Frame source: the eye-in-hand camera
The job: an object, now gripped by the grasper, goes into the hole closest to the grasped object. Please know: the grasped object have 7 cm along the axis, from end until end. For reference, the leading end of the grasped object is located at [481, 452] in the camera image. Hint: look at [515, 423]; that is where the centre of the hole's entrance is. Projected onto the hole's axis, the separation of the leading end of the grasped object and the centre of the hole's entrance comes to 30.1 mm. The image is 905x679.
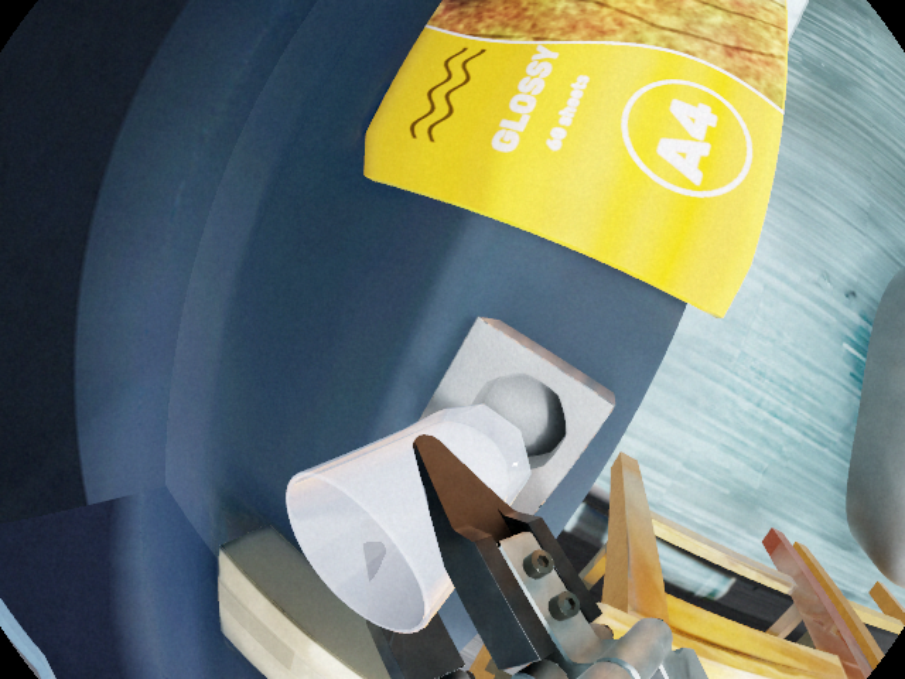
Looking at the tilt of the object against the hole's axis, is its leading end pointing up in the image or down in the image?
up

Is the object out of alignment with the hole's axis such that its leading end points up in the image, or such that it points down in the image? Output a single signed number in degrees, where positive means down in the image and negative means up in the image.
-10

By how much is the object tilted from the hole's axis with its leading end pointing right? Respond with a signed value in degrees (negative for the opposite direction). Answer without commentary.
9

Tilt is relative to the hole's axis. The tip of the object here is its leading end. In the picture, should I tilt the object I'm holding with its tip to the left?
Yes

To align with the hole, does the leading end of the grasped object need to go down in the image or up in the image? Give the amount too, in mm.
5.1 mm up

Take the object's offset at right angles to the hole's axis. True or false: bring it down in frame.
False

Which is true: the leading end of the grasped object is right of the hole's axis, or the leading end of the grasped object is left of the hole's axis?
left

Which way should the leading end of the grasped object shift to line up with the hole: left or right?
right
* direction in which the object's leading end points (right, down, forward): [0.54, -0.18, 0.82]
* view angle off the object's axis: 40°
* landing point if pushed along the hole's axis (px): [503, 433]
